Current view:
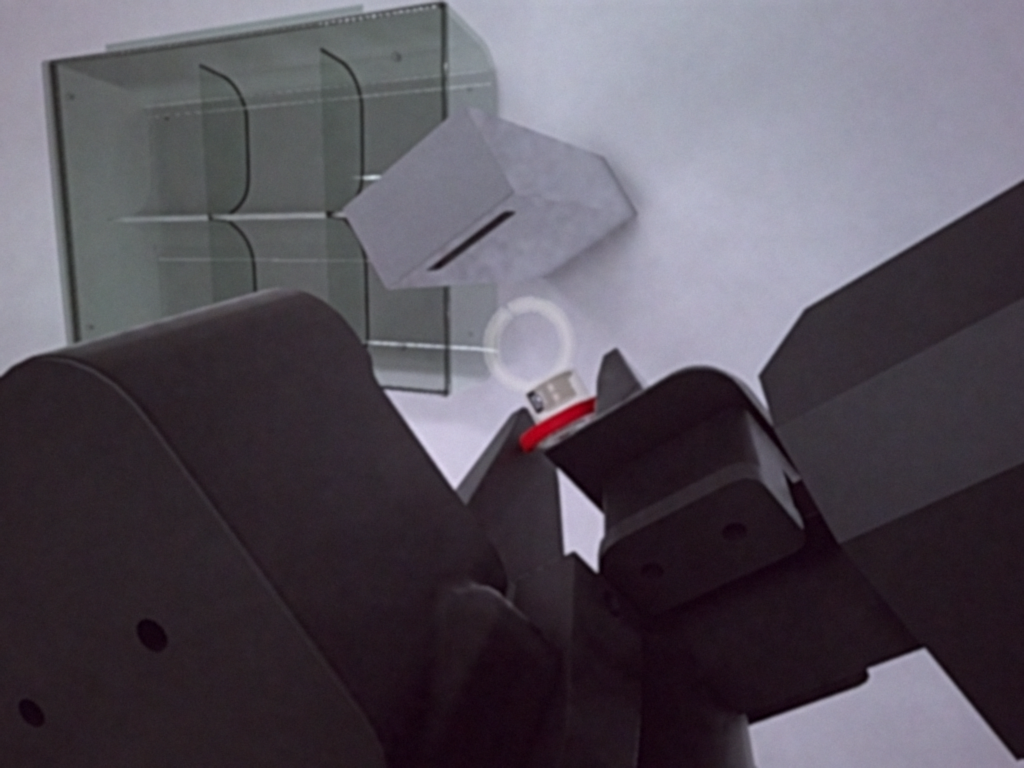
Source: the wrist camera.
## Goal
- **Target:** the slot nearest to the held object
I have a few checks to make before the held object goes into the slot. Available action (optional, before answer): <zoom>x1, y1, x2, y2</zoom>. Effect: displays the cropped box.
<zoom>300, 120, 640, 460</zoom>
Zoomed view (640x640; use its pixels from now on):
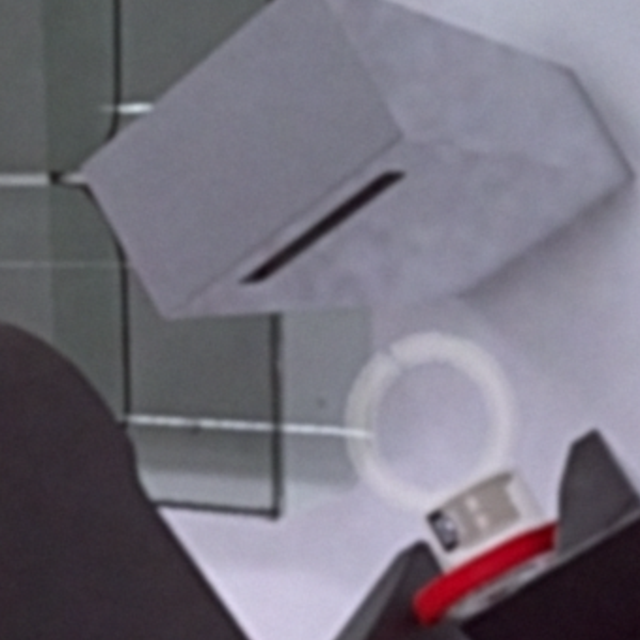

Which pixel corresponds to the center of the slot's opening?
[320, 229]

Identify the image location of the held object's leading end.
[388, 348]

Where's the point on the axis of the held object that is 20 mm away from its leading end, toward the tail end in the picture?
[463, 483]

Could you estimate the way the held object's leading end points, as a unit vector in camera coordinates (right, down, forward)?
[-0.47, -0.86, 0.20]

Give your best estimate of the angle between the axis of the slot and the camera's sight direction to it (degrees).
74

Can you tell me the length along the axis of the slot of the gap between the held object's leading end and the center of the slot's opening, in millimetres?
18

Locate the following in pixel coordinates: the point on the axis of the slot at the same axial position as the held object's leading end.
[389, 348]

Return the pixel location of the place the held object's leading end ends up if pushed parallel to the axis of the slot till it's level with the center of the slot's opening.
[320, 229]

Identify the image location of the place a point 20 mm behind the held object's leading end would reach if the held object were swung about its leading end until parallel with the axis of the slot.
[466, 484]

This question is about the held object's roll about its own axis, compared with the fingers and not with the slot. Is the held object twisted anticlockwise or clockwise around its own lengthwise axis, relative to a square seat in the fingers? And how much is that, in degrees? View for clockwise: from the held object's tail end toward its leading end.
5 degrees clockwise

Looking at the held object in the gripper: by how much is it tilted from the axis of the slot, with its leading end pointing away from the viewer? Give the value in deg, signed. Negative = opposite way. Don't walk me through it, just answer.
7

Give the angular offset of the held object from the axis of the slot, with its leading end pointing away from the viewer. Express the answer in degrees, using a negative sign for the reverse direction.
7

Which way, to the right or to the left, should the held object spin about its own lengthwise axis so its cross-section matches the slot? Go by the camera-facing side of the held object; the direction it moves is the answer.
Left

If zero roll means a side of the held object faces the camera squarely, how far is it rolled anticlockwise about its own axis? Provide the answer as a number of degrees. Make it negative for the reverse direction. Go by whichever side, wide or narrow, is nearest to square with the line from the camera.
18

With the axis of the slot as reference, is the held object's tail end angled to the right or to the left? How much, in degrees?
1 degree left

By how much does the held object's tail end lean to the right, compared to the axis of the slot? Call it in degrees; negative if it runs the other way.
-1
